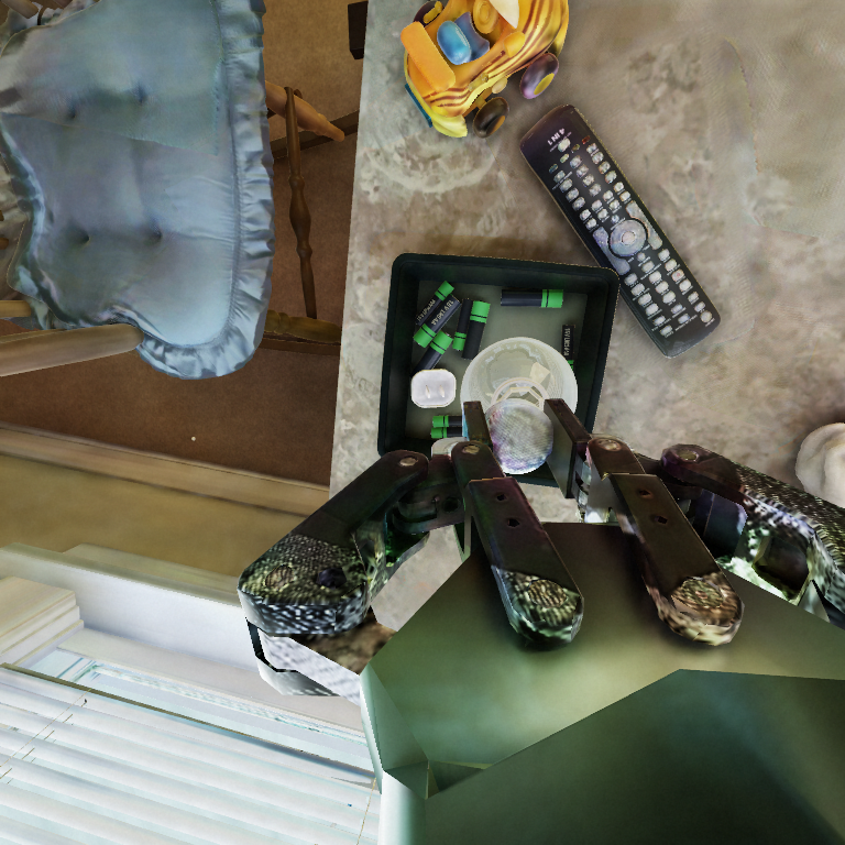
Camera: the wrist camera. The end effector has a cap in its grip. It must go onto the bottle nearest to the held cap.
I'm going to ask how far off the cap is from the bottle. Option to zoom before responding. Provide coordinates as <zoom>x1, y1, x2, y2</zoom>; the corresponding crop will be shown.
<zoom>440, 340, 590, 490</zoom>
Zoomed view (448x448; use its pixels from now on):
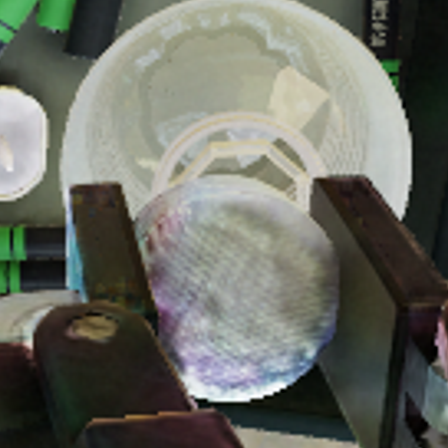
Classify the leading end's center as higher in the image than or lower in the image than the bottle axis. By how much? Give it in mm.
lower, 3.0 mm
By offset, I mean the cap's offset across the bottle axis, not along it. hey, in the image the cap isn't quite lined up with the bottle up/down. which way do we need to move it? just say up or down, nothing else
up
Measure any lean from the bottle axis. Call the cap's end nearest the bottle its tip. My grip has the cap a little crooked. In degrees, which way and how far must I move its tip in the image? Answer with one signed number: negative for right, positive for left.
-10°
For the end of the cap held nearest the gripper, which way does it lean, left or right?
right
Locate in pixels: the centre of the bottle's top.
(242, 212)
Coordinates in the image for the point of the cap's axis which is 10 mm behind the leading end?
(233, 299)
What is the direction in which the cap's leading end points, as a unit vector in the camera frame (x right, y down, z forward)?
[0.02, -0.22, 0.97]
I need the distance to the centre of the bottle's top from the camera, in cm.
19.7 cm
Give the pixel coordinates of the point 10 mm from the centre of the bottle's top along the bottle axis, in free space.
(245, 224)
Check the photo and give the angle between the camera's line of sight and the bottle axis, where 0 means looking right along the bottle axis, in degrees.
10°
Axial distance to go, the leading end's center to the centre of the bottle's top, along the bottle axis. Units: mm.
Can't tell exactly from nearly end-on: probably 22 to 42 mm. A side view would settle it.
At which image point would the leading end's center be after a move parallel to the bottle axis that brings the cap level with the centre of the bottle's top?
(213, 231)
